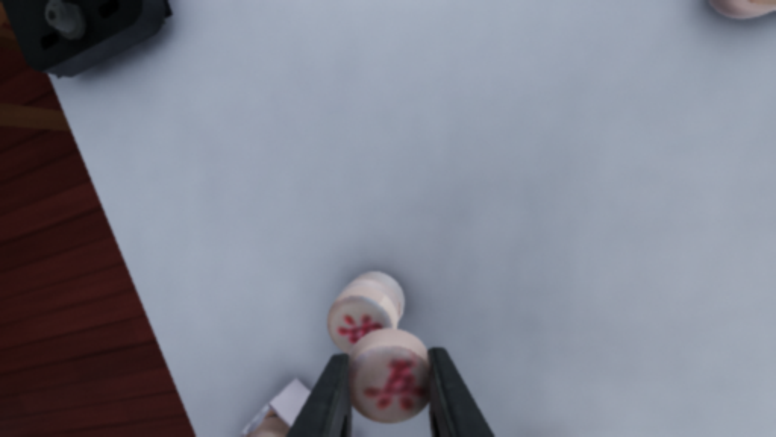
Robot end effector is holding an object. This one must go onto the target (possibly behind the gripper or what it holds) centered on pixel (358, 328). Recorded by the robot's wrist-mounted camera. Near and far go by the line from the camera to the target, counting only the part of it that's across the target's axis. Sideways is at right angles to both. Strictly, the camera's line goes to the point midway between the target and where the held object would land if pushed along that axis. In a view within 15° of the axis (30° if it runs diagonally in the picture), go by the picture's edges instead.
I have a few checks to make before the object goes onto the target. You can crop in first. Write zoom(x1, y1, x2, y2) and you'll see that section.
zoom(270, 167, 540, 437)
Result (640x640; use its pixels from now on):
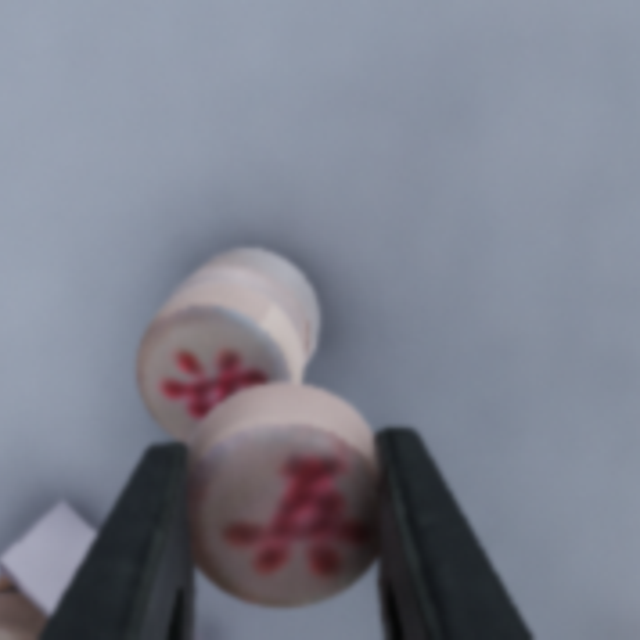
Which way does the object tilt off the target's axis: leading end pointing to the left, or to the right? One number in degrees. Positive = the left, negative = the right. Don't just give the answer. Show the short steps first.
Leading end at [283, 467]
10 mm back along its center line: [283, 521]
If it were straight, that would be at [267, 519]
The difference has a component of 15.5 px to the right
At about 8.54 px/mm, that's 15.5 / 8.54 = 1.8 mm
Its back end leans asin(1.8 / 10) = 10° that way, so its leading end points to the left
So: +10
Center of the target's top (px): [211, 382]
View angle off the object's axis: 35°
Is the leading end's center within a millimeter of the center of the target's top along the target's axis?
No
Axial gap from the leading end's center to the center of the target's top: 15.2 mm
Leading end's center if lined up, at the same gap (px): [180, 439]
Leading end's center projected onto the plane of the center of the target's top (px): [302, 406]
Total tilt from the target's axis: 11°
